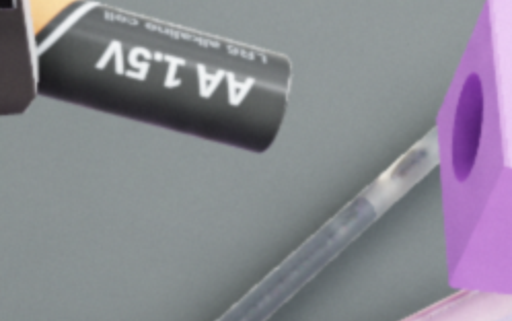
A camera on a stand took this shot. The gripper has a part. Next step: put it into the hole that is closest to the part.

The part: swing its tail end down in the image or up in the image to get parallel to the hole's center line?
down
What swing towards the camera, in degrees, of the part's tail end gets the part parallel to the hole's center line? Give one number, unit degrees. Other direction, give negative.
-5.9
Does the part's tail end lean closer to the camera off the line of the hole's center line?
yes
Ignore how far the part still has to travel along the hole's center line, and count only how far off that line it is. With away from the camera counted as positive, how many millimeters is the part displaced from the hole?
6.6 mm
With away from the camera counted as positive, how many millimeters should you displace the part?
-6.6 mm
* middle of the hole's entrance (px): [467, 127]
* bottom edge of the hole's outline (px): [460, 182]
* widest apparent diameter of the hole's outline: 112 px
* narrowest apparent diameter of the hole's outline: 28 px
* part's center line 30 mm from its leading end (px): [69, 49]
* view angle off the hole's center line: 75.5°
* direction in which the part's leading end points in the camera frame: [0.94, 0.26, 0.24]
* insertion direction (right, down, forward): [0.98, 0.13, 0.15]
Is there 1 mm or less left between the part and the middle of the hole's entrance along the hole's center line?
no
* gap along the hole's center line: 25.5 mm
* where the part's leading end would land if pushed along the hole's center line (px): [455, 128]
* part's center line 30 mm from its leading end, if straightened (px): [60, 78]
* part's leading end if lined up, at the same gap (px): [284, 104]
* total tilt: 9.7°
